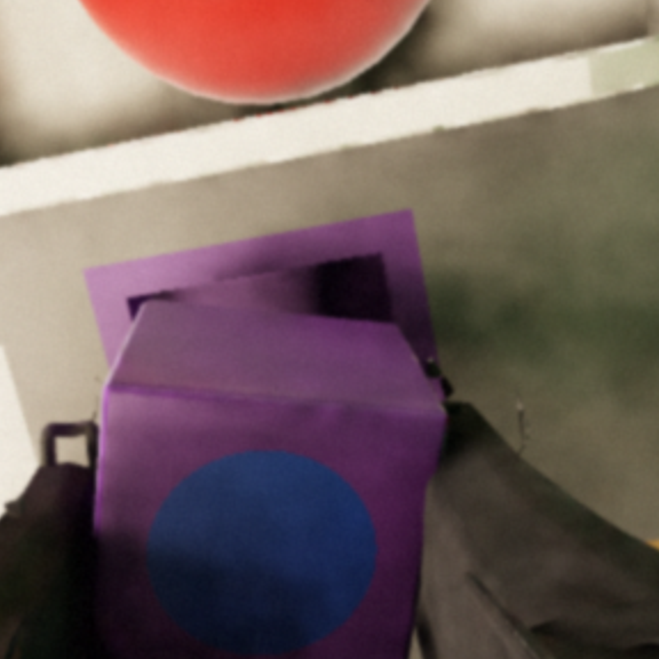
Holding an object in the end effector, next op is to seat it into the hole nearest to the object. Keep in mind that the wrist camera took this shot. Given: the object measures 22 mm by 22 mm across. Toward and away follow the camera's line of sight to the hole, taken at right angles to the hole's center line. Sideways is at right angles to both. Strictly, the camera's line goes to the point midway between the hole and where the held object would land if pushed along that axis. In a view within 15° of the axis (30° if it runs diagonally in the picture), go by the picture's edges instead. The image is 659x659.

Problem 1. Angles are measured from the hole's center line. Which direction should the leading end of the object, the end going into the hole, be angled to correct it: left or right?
right
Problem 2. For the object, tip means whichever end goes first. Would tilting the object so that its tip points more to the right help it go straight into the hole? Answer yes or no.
yes
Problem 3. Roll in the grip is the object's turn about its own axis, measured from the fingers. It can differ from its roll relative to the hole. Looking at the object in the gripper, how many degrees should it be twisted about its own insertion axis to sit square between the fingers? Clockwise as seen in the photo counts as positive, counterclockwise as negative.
-9°
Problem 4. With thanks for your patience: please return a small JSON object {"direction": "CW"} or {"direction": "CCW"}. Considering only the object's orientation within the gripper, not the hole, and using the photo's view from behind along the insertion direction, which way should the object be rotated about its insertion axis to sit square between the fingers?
{"direction": "CCW"}
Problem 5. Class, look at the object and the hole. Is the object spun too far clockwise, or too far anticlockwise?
clockwise
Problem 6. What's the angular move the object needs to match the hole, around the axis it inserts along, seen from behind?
17 degrees counterclockwise
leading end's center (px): (260, 430)
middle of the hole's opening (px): (278, 399)
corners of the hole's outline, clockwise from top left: (125, 296), (385, 254), (426, 498), (181, 530)
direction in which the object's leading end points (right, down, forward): [-0.09, -0.28, 0.96]
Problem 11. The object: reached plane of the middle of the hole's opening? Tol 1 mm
no
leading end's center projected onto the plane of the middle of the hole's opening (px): (276, 394)
